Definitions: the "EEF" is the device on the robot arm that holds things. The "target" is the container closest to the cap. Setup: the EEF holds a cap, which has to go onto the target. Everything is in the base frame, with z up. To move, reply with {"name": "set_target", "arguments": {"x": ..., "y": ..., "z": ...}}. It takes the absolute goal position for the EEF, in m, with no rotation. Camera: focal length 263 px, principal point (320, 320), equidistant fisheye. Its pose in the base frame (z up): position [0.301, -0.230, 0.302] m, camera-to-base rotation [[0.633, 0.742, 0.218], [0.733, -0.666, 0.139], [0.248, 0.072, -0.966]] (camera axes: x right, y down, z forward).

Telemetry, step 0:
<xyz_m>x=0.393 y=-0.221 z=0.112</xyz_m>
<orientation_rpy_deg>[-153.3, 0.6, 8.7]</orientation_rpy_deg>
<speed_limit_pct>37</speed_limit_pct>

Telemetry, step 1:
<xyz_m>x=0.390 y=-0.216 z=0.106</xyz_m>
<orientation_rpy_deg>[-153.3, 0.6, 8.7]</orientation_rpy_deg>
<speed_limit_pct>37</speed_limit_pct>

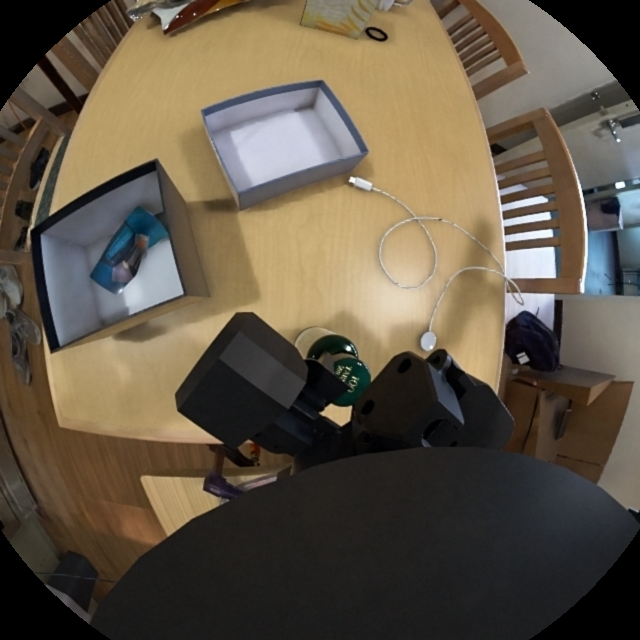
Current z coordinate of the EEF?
0.106 m
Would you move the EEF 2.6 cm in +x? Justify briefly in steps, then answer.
Now at x=0.390 y=-0.216 z=0.106
Move by x=0.026 y=0.000 z=0.000
x: 0.390 + 0.026 = 0.416
y: -0.216 + 0.000 = -0.216
z: 0.106 + 0.000 = 0.106
Final answer: {"name": "set_target", "arguments": {"x": 0.416, "y": -0.216, "z": 0.106}}
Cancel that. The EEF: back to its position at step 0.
{"name": "set_target", "arguments": {"x": 0.393, "y": -0.221, "z": 0.112}}
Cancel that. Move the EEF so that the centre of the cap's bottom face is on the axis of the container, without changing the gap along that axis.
{"name": "set_target", "arguments": {"x": 0.387, "y": -0.210, "z": 0.106}}
